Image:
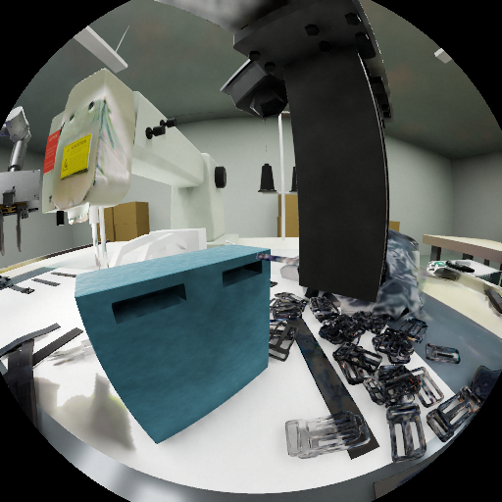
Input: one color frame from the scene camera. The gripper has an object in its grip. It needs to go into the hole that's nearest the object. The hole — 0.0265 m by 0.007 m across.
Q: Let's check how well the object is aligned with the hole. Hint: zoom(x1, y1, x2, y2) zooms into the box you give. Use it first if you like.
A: zoom(180, 190, 310, 320)
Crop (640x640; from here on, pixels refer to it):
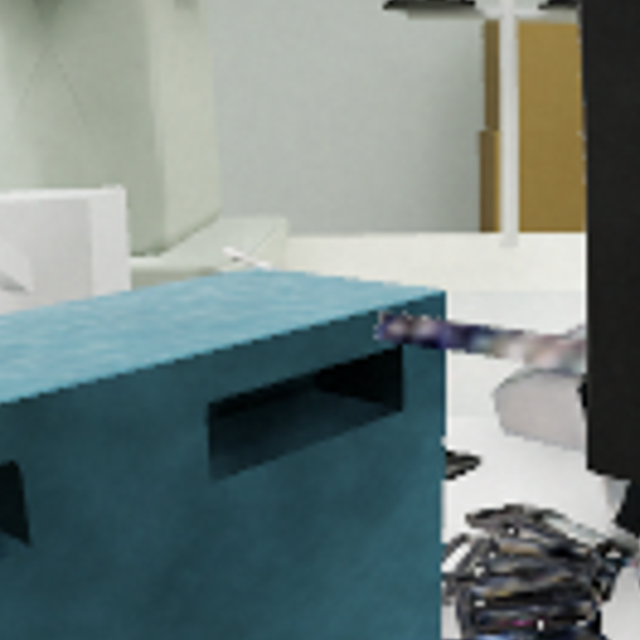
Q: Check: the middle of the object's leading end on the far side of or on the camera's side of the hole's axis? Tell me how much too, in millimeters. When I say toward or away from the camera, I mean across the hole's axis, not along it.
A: Far side, 7.8 mm
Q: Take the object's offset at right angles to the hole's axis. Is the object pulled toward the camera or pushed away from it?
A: pushed
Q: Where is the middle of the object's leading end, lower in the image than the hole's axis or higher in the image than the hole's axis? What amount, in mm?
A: Higher, 9.1 mm
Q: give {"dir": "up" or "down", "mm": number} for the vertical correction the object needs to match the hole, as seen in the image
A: {"dir": "down", "mm": 9.1}
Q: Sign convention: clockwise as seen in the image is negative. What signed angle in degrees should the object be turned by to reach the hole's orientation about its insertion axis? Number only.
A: 14
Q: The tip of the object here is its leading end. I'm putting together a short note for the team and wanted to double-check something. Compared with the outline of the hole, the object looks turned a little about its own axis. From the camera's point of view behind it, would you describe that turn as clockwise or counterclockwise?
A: Clockwise
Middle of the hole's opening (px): (316, 407)
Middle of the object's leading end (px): (436, 331)
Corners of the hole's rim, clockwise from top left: (205, 403), (404, 343), (404, 409), (210, 483)
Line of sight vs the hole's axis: 49°
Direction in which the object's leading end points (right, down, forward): [-0.76, -0.11, 0.64]
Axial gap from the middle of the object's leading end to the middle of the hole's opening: 6.1 mm
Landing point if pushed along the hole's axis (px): (385, 323)
